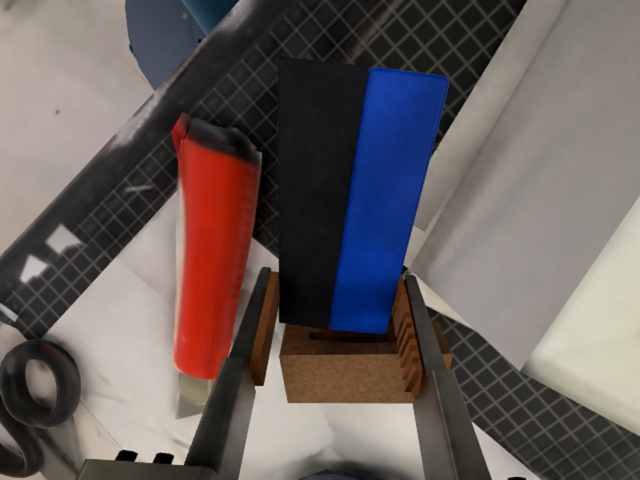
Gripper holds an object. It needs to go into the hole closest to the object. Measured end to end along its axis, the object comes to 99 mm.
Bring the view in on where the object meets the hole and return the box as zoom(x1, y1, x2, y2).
zoom(170, 10, 540, 380)
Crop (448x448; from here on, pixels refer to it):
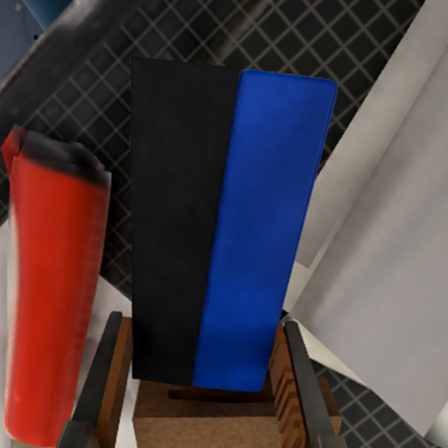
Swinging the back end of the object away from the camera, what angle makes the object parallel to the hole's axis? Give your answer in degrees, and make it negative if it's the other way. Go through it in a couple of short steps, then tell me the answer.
If it were straight, the object would be seen about 45° from end-on
It's seen about 45° from end-on
Its back end leans 45 - 45 = 0°
=> 0
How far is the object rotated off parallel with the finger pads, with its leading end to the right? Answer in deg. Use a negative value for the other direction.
-3
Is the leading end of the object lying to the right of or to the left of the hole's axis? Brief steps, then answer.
Leading end at (195, 384), hole at (233, 395)
Gap along the axis ≈ 4.7 mm
Pushed straight in, it lands at (195, 393)
Its miss has a component of 37.9 px to the left
Scale that way ≈ 2.76 px/mm
Offset = 37.9 / 2.76 = 13.7 mm
=> Left
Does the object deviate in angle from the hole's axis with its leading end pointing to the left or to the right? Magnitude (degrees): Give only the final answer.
Left, 9 deg
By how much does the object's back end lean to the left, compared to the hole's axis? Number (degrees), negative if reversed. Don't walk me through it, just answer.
-9
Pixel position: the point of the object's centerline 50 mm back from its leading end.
(213, 259)
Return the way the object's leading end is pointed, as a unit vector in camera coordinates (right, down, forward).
[-0.09, 0.87, 0.49]
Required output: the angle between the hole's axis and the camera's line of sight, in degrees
43 deg
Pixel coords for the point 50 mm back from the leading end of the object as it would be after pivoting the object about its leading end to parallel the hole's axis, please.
(186, 258)
